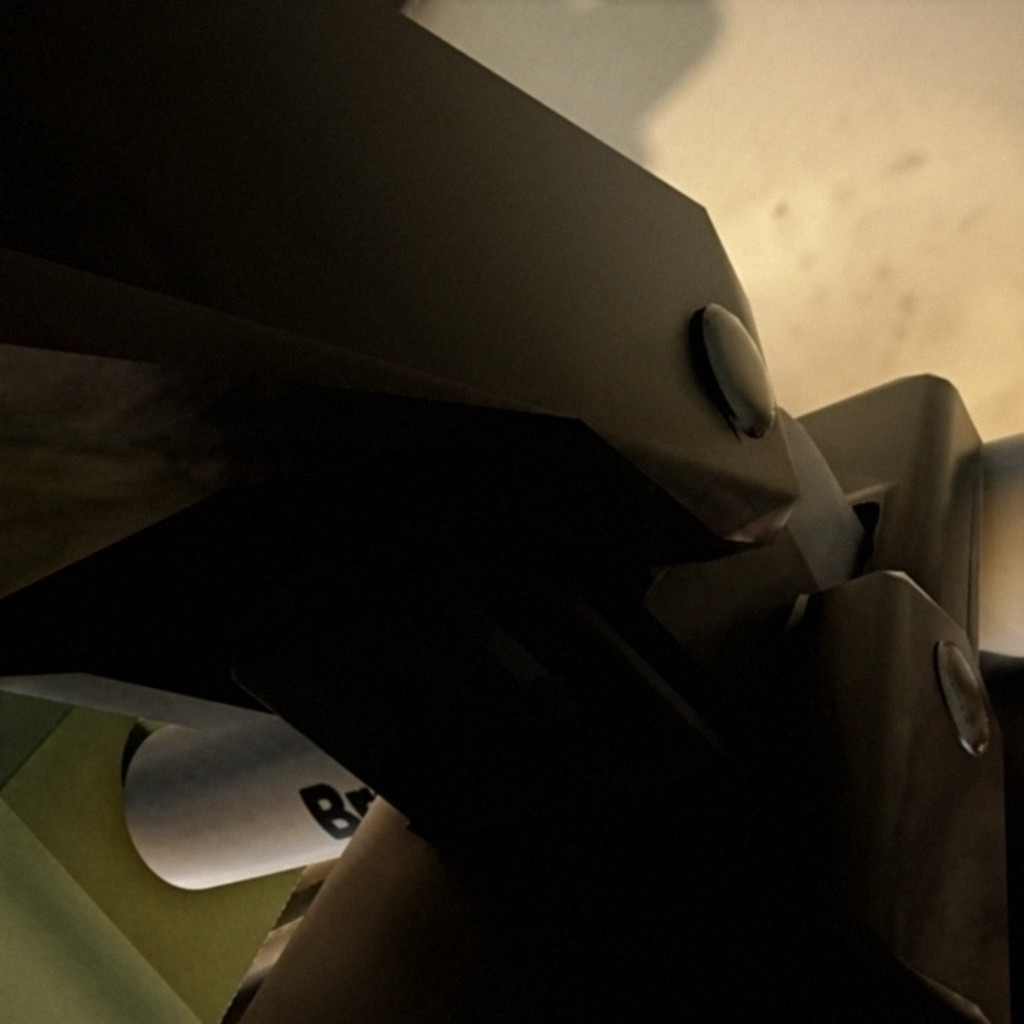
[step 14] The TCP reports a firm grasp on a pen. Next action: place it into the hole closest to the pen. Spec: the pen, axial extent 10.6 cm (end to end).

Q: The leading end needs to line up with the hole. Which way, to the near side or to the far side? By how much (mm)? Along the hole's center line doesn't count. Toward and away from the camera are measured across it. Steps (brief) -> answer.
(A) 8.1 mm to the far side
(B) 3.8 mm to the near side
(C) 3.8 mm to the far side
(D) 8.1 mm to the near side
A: Leading end at (191, 804), hole at (187, 779)
Gap along the axis ≈ 8.3 mm
Pushed straight in, it lands at (140, 819)
Its miss has a component of 55.2 px to the near side
Scale that way ≈ 6.8 px/mm
Offset = 55.2 / 6.8 = 8.1 mm
=> A

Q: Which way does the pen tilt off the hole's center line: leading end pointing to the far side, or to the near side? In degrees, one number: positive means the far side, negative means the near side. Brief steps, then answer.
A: Leading end at (191, 804)
50 mm back along its center line: (571, 687)
If it were straight, that would be at (578, 689)
The difference has a component of 6.1 px to the near side
At about 5.45 px/mm, that's 6.1 / 5.45 = 1.1 mm
Its back end leans asin(1.1 / 50) = 1° that way, so its leading end points to the far side
=> +1

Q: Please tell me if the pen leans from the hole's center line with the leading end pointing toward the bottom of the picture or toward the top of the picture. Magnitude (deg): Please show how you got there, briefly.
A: Leading end at (191, 804)
50 mm back along its center line: (571, 687)
If it were straight, that would be at (578, 689)
The difference has a component of 3.7 px toward the top of the picture
At about 11.42 px/mm, that's 3.7 / 11.42 = 0.3 mm
Its back end leans asin(0.3 / 50) = 0° that way
=> 0°

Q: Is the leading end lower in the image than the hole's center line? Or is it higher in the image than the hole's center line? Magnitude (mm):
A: 2.8 mm lower
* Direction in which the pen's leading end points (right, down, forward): [-0.80, 0.33, 0.50]
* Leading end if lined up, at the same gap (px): (237, 764)
